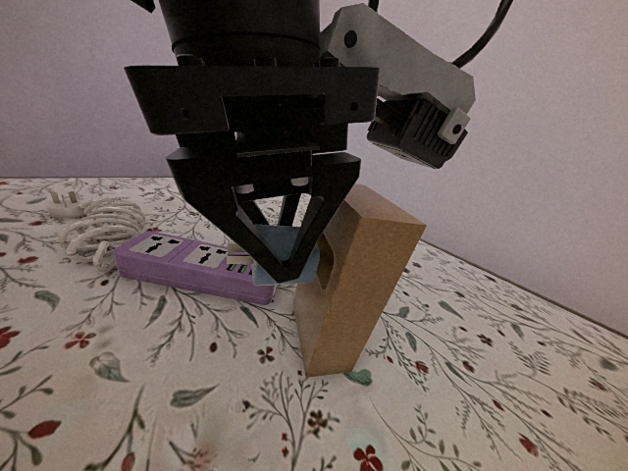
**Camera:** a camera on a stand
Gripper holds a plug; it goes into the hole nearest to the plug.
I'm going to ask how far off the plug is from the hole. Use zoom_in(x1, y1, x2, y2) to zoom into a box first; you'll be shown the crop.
zoom_in(170, 160, 340, 330)
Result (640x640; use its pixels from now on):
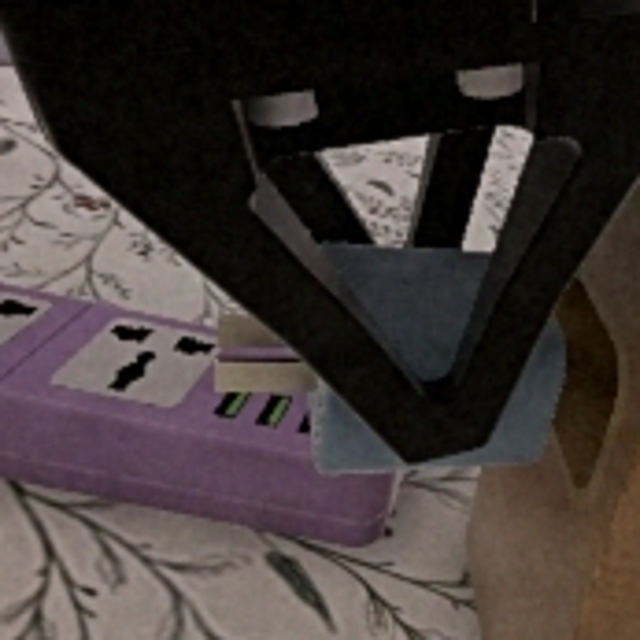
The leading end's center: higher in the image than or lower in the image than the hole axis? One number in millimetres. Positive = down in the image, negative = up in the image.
-3.1
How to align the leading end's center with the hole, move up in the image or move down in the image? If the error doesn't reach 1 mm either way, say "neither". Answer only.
Down
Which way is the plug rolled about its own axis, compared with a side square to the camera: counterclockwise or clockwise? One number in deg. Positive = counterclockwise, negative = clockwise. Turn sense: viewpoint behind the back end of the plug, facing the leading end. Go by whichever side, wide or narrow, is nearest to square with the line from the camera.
-35
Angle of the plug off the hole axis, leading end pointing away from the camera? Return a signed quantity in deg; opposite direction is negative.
5
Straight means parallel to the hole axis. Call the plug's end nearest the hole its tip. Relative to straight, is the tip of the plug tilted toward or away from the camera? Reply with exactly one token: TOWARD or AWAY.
AWAY
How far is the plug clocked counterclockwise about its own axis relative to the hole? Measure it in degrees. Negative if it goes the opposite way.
-1
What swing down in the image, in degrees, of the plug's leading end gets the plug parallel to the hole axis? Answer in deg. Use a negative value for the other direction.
3
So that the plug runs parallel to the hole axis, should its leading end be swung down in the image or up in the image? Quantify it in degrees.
Down, 3°
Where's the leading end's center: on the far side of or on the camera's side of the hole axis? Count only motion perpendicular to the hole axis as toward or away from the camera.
Far side
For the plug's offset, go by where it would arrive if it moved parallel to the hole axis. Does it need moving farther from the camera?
No.
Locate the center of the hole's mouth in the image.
(573, 372)
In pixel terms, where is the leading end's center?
(525, 353)
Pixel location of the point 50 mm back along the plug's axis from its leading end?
(247, 352)
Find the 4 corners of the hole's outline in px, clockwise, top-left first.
(566, 253), (627, 367), (582, 508), (535, 376)
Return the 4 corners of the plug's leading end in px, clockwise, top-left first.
(513, 240), (578, 346), (540, 480), (487, 357)
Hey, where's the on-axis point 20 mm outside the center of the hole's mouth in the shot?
(468, 366)
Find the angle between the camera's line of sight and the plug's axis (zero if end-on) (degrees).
69°
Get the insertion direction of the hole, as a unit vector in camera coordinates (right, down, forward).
[0.95, 0.08, 0.29]
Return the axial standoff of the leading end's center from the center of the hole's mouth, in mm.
7.7 mm
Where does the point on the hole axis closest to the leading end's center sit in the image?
(534, 370)
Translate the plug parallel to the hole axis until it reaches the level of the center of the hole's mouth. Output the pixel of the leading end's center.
(563, 355)
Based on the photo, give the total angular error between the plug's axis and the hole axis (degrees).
6°
